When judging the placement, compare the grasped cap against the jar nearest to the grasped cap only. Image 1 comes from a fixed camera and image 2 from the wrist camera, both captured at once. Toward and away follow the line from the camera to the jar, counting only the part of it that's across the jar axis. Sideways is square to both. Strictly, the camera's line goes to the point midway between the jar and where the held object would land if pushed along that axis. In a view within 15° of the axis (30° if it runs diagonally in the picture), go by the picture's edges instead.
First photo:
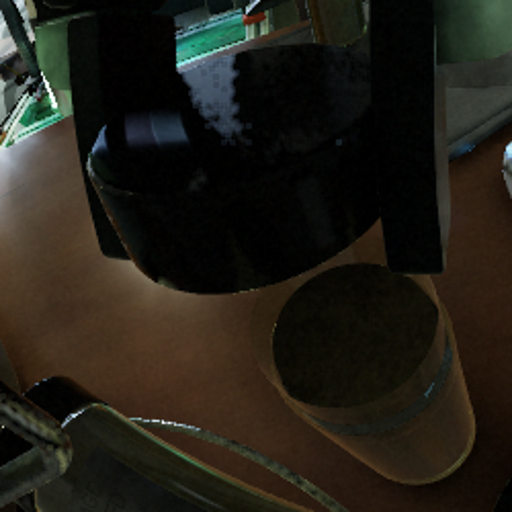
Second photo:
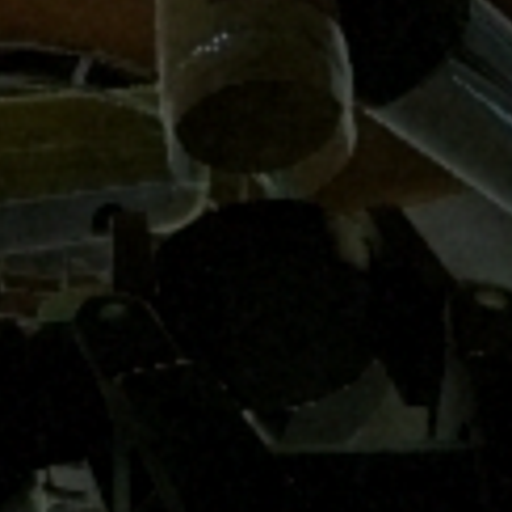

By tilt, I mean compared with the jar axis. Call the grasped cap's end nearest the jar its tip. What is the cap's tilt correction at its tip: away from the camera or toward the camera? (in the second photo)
The tip needs 10° toward the camera.

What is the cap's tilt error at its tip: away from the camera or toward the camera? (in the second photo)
The tip is off by 10° away from the camera.

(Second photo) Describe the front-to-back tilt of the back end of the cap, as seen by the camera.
Leaning toward the camera

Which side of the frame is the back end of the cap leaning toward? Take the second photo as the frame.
Right

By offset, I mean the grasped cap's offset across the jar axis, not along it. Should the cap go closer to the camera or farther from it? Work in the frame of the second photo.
Farther

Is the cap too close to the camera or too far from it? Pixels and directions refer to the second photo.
Too close

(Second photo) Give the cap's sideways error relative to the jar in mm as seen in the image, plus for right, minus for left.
-3.0 mm

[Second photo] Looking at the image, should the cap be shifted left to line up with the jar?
No

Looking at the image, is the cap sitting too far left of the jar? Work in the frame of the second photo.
Yes
